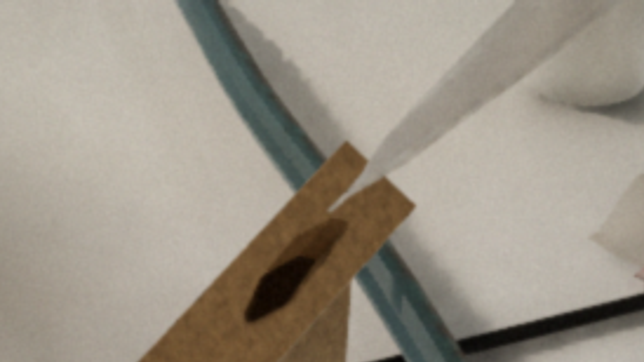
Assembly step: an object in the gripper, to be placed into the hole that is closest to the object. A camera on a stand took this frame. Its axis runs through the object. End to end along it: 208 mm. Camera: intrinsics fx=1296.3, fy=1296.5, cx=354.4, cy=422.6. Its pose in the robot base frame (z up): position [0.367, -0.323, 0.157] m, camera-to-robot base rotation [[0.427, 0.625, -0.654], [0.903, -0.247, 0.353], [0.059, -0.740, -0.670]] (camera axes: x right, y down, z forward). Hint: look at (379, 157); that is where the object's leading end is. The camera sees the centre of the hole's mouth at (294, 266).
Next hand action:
Tilt the object's back end 3° left and 3° up in the image, pivoting on its leading end. Move the object 1.7 mm left and 3.4 mm down in the image. Then slide it straight in.

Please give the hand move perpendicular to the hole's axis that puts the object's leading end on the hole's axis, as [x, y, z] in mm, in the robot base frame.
[2.1, -2.6, -1.7]

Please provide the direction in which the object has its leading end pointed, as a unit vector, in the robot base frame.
[-0.67, -0.04, -0.74]

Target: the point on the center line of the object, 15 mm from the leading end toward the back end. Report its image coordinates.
(445, 100)

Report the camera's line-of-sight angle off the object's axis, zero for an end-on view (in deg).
30

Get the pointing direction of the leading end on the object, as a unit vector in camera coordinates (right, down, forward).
[-0.36, 0.14, 0.92]

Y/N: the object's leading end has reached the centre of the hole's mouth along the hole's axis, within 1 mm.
no

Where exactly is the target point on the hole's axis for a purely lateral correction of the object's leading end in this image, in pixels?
(363, 189)
